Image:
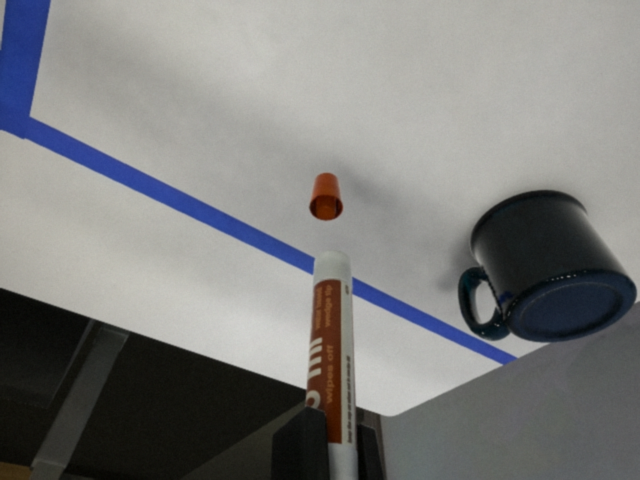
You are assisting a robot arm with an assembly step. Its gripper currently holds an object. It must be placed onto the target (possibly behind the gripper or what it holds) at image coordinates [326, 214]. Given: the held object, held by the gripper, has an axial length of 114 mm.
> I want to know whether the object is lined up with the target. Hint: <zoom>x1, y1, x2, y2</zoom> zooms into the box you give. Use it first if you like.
<zoom>270, 190, 450, 370</zoom>
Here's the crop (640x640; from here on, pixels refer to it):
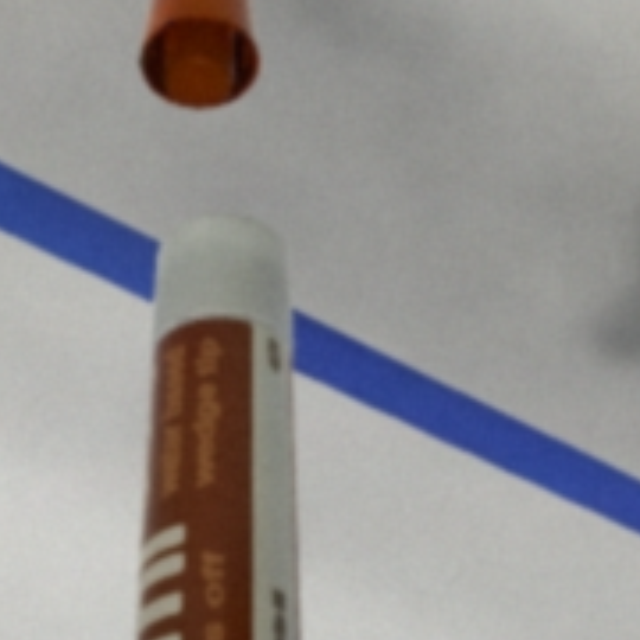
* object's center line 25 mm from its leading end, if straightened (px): (223, 413)

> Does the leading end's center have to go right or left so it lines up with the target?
left
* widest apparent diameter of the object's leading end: 133 px
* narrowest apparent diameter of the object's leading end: 90 px
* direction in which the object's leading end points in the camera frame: [0.04, -0.69, 0.72]
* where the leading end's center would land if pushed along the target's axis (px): (223, 97)
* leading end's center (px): (223, 259)
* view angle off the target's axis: 40°

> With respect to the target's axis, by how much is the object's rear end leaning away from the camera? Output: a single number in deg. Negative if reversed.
0
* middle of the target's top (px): (199, 86)
